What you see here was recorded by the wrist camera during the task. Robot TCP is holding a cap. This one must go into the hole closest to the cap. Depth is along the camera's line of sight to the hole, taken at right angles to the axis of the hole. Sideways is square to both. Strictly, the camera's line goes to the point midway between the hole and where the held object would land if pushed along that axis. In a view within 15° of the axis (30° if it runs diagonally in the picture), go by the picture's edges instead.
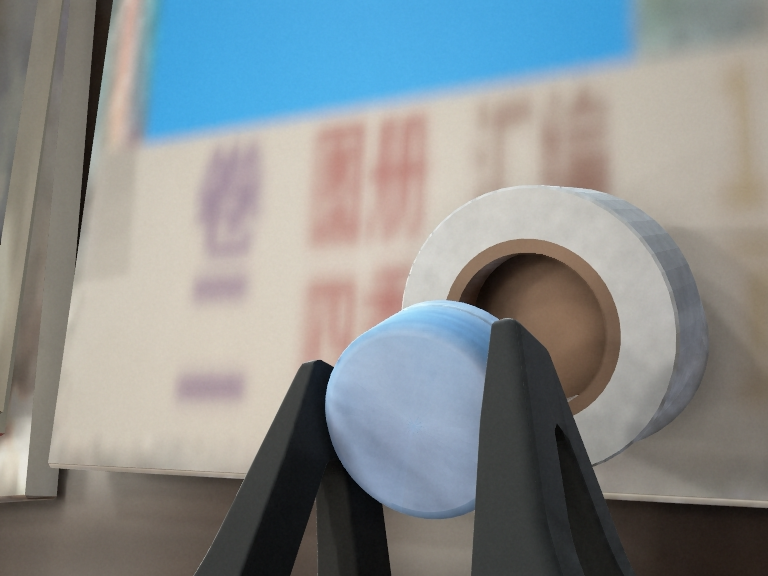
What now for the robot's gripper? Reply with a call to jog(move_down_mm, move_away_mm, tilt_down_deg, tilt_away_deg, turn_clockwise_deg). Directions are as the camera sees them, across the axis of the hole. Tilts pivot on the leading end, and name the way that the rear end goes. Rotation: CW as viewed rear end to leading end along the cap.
jog(-4.5, -2.5, -9, 3, 0)

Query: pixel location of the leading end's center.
(449, 391)

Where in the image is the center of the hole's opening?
(526, 331)

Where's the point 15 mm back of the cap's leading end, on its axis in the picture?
(415, 424)

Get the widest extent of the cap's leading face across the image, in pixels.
191 px

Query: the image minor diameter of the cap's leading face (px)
167 px

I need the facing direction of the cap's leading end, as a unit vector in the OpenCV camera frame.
[0.41, -0.20, 0.89]

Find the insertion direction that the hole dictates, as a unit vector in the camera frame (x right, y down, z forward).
[0.51, -0.09, 0.86]

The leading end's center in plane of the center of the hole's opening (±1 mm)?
No

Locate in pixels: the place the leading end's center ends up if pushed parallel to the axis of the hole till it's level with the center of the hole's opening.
(524, 357)
